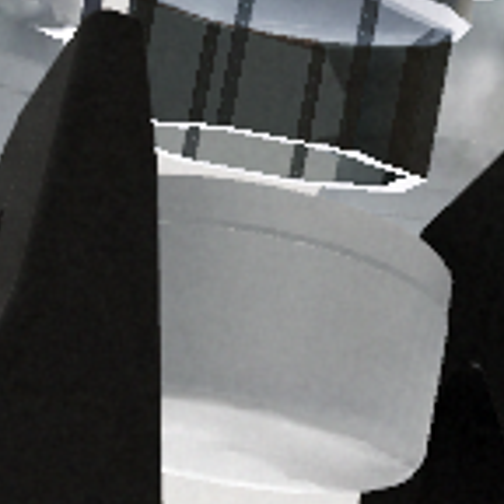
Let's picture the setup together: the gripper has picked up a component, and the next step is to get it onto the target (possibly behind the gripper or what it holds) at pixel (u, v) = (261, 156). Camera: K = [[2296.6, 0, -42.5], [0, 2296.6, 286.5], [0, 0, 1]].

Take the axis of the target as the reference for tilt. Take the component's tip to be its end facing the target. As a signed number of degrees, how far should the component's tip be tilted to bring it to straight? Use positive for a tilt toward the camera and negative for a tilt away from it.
+12.1°
